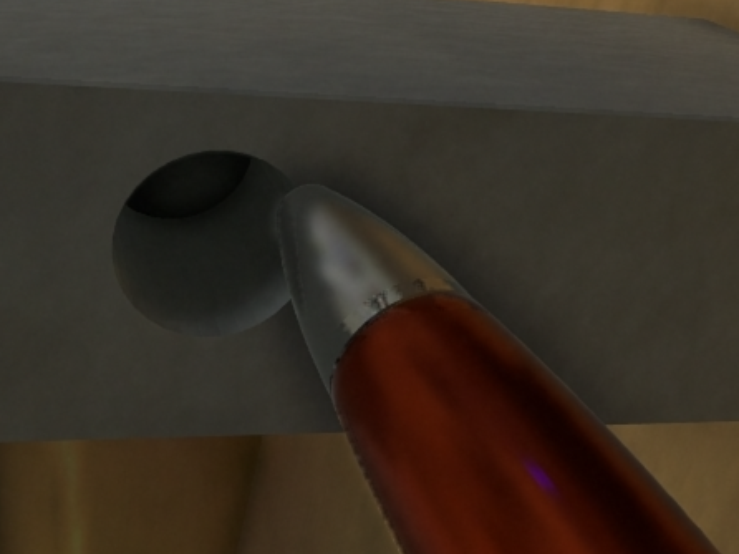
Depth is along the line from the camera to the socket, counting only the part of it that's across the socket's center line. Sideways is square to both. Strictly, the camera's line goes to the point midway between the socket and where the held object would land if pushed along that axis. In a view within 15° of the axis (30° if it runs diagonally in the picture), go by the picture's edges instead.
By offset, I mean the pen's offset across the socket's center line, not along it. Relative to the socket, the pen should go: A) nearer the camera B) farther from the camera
B
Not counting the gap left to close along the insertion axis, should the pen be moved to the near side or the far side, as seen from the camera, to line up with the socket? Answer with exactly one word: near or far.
far
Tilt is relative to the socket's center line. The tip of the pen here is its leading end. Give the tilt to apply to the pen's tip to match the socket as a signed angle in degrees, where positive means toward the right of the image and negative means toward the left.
+4°
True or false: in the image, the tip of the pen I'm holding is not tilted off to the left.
False
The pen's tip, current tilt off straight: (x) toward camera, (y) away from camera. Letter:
x
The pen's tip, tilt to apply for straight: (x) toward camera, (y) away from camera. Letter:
y
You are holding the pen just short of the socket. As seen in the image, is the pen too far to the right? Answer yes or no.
Yes
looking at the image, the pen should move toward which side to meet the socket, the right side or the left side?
the left side
